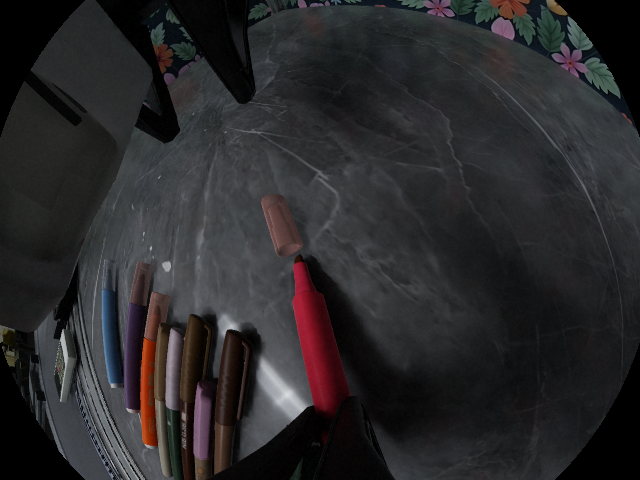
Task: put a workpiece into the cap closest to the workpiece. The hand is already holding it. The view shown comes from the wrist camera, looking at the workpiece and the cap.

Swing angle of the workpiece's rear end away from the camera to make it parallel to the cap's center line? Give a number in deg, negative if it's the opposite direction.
14
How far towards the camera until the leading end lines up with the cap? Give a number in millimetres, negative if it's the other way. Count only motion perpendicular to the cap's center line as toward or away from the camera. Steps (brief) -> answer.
Leading end at [298, 254], cap at [289, 249]
Gap along the axis ≈ 4.2 mm
Pushed straight in, it lands at [295, 248]
Its miss has a component of 0.7 px farther from the camera
Scale that way ≈ 0.8 px/mm
Offset = 0.7 / 0.8 = 0.9 mm
Answer: 0.9
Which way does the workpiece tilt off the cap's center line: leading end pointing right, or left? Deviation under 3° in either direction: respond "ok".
right
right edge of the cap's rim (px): [298, 246]
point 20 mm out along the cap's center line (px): [301, 283]
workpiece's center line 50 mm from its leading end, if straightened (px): [333, 343]
